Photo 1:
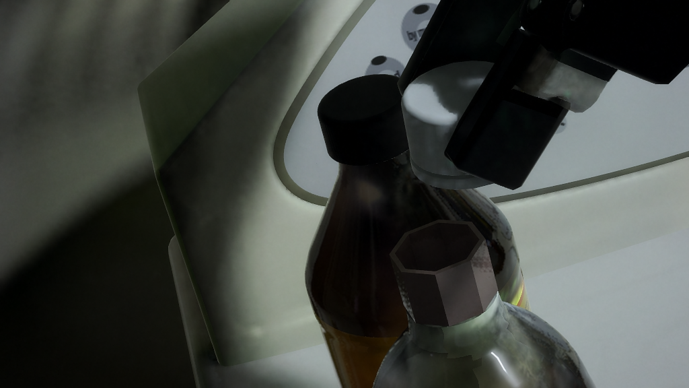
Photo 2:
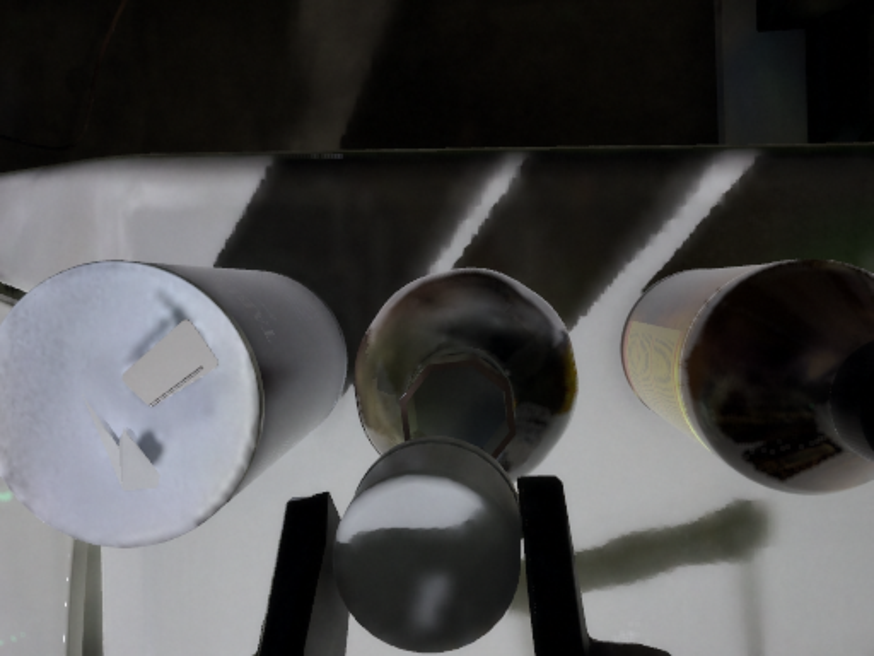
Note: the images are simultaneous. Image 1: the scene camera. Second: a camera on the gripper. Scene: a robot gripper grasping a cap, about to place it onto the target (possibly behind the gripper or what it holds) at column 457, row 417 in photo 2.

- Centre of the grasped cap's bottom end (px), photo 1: [471, 156]
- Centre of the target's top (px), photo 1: [436, 246]
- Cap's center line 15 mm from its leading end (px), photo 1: [462, 106]
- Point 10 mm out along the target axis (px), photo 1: [428, 215]
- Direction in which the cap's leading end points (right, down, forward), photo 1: [0.20, 0.83, 0.52]
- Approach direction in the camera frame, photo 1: [0.24, 0.82, 0.52]
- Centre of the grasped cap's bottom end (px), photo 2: [436, 519]
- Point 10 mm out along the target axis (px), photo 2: [455, 426]
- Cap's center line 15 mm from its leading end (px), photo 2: [429, 552]
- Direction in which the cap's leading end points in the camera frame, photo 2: [0.08, -0.10, 0.99]
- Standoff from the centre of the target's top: 24.6 mm
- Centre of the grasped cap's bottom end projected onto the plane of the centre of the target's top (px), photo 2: [444, 483]
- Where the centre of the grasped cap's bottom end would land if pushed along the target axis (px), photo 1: [491, 235]

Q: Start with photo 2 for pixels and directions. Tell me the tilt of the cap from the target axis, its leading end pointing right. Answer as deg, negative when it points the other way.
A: 1

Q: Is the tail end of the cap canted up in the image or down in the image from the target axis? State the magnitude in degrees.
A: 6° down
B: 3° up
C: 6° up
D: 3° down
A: D

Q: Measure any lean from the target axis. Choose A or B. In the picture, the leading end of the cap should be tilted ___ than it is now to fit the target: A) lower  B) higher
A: A

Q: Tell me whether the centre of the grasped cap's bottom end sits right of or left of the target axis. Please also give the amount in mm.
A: 2.8 mm left

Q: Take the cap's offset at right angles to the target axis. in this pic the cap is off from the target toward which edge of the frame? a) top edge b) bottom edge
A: b
